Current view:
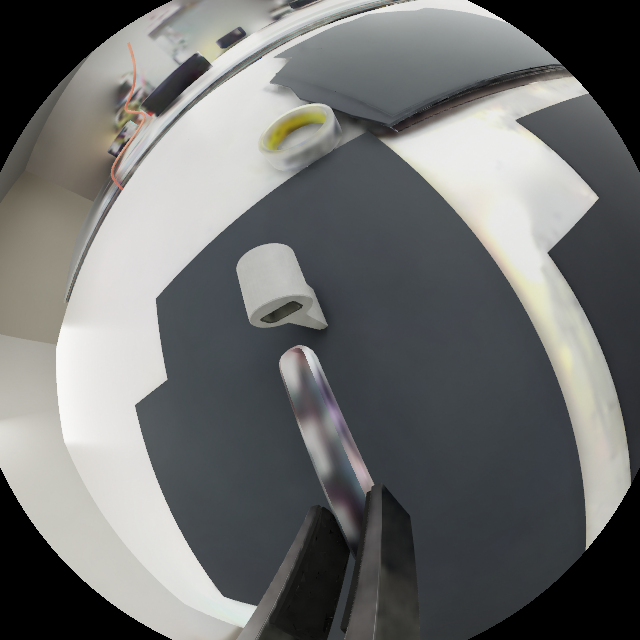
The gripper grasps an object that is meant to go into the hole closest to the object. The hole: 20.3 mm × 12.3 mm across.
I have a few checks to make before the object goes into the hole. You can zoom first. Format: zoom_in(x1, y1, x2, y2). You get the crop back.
zoom_in(160, 280, 400, 520)
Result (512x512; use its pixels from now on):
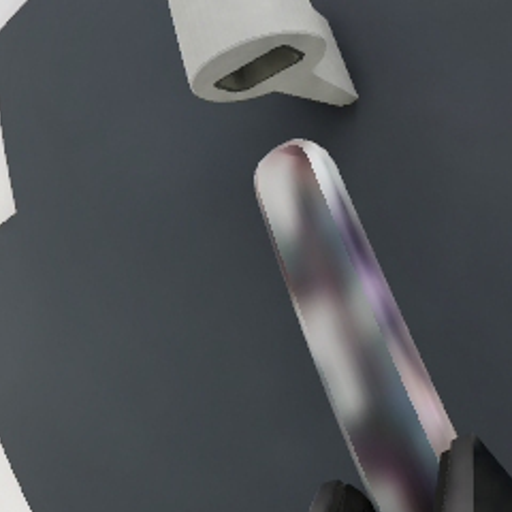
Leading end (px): (285, 151)
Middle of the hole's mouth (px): (259, 70)
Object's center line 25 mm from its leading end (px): (321, 247)
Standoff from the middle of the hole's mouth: 24 mm
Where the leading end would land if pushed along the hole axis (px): (254, 60)
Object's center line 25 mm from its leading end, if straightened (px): (322, 254)
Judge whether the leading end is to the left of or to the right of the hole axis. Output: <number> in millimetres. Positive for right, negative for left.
-1
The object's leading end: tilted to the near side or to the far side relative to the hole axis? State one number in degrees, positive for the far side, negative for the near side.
19
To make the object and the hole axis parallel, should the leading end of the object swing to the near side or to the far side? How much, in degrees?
19 deg to the near side
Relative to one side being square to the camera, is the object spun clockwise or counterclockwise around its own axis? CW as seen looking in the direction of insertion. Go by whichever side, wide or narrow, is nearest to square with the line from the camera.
Counterclockwise
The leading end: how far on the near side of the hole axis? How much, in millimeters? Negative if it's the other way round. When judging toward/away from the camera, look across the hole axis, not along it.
7
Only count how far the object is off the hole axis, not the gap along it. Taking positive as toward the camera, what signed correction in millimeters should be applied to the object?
-7 mm
